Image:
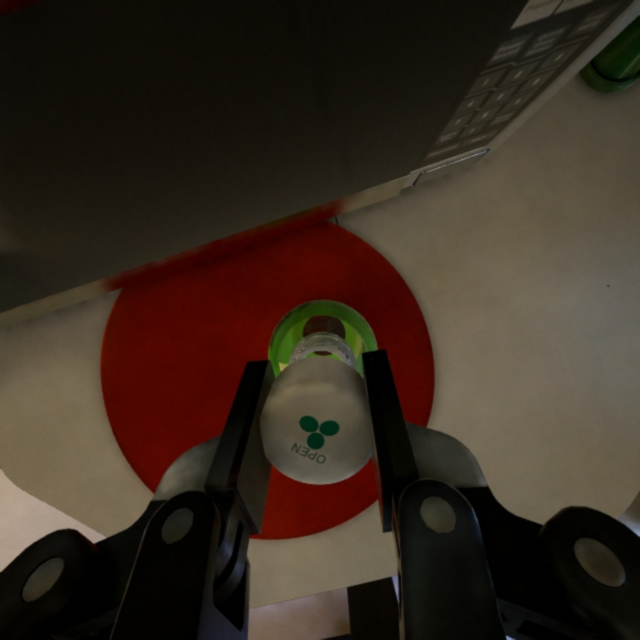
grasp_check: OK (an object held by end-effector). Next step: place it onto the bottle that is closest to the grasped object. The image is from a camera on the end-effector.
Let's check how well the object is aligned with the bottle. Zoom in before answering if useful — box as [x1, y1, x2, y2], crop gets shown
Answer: [260, 340, 410, 490]
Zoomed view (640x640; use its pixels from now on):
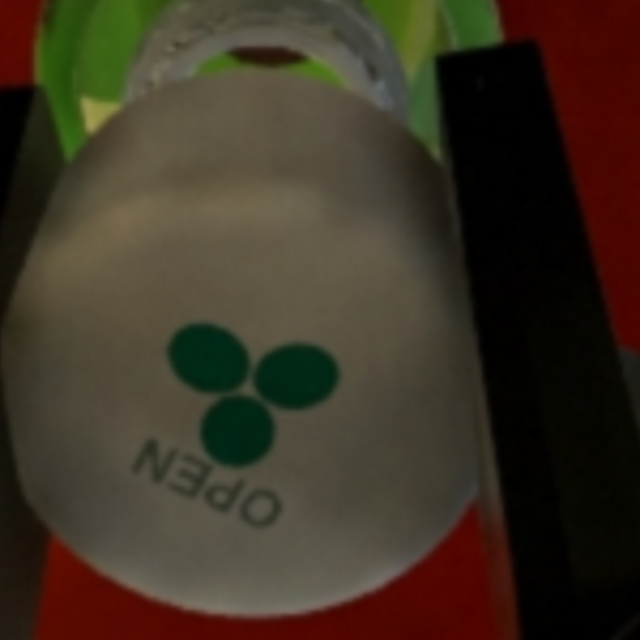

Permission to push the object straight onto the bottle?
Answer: No. Swing the object's tail end 14 degrees toward the top of the picture, pivoting on its leading end. Then slide it straight on.
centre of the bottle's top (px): (263, 151)
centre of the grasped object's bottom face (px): (256, 258)
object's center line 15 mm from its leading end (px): (244, 393)
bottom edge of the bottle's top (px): (263, 280)
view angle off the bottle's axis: 13 degrees

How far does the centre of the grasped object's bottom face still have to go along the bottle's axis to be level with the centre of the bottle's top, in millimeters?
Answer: Can't tell exactly from nearly end-on: probably 23 to 36 mm. A side view would help.
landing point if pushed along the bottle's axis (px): (262, 154)
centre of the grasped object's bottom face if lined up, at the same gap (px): (257, 254)
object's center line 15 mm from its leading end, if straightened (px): (251, 336)
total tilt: 14 degrees
